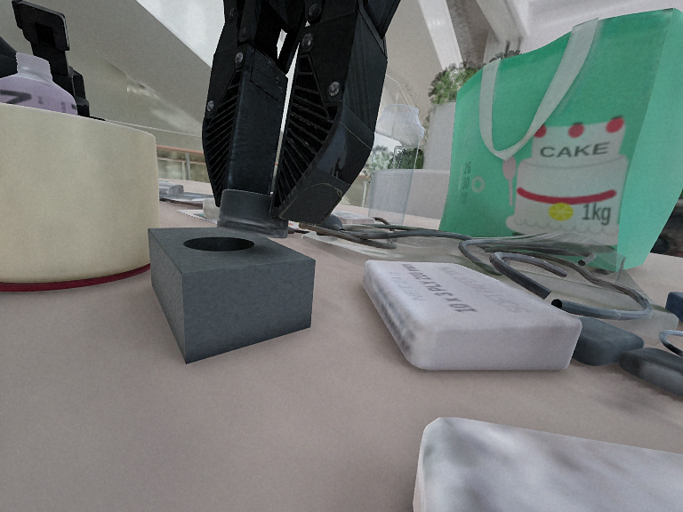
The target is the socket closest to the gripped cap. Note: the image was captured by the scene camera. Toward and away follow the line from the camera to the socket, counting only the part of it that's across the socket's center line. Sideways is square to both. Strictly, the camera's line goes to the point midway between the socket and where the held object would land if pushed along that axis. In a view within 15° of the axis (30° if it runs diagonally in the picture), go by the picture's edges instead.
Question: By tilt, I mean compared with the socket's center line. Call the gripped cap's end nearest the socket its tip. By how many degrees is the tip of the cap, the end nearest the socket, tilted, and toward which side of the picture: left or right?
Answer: 6° to the left
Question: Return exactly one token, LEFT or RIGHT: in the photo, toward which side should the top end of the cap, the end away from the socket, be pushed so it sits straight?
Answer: LEFT
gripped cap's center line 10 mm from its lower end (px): [256, 211]
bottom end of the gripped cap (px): [253, 233]
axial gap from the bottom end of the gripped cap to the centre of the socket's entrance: 8.5 mm
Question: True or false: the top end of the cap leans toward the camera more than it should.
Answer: False
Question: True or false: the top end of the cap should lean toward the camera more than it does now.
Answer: True
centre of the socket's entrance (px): [220, 243]
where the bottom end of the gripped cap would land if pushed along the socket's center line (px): [252, 251]
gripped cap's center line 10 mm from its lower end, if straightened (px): [253, 211]
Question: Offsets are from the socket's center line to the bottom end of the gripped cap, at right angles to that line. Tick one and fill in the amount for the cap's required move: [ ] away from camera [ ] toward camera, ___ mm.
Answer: Away from camera, 16.0 mm
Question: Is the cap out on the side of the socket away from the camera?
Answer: No
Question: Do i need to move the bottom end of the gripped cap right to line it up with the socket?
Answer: no
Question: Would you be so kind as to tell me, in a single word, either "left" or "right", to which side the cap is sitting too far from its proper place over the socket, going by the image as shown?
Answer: right
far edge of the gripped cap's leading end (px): [251, 230]
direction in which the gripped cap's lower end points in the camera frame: [-0.16, 0.98, 0.10]
